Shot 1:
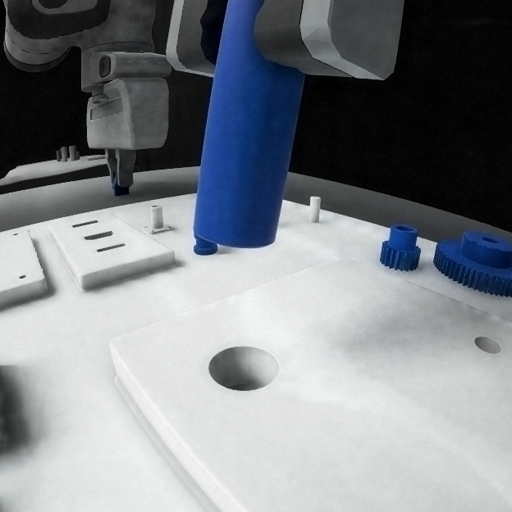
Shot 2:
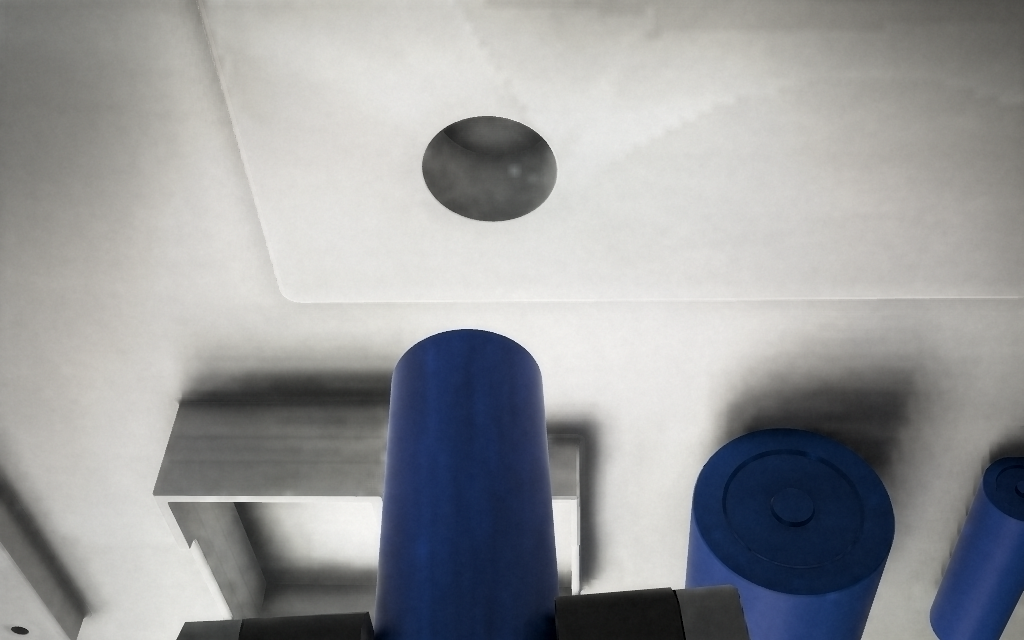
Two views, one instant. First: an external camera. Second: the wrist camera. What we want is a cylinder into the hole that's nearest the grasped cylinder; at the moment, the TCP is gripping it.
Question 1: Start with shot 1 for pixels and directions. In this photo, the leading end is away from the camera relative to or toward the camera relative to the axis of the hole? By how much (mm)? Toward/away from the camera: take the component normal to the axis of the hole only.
Toward, 1 mm

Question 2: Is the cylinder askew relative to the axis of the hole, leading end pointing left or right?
Left

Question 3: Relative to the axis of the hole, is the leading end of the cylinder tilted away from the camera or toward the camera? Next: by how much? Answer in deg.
Toward, 1°
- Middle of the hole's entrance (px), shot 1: (244, 366)
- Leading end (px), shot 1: (233, 235)
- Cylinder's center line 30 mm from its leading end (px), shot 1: (259, 79)
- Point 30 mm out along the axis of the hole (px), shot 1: (244, 248)
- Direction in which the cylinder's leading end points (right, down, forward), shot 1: [-0.16, 0.91, 0.38]
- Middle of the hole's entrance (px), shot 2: (489, 171)
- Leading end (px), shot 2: (467, 383)
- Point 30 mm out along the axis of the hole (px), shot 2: (475, 351)
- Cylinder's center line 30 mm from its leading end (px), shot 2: (468, 620)
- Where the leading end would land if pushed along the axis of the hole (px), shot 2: (484, 183)
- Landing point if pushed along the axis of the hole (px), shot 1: (235, 367)

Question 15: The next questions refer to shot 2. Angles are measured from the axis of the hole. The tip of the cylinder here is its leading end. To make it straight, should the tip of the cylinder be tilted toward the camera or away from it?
The tip should be tilted 8° toward the camera.

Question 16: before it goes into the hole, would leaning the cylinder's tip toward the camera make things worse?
no
